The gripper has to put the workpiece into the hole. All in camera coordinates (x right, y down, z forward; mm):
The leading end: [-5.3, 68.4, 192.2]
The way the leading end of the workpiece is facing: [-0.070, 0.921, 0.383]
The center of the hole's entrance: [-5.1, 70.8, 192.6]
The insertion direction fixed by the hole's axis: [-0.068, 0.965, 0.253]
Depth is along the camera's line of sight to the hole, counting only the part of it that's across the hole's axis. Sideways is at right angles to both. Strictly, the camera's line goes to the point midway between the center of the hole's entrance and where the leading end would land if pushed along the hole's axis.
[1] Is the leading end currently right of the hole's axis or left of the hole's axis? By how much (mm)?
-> 0.3 mm left
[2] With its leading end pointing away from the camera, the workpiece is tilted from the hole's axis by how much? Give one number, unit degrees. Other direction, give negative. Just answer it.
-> 7.8
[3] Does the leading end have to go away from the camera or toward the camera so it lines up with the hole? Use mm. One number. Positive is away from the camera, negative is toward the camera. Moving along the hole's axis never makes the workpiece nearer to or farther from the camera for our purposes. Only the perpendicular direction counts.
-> -0.2
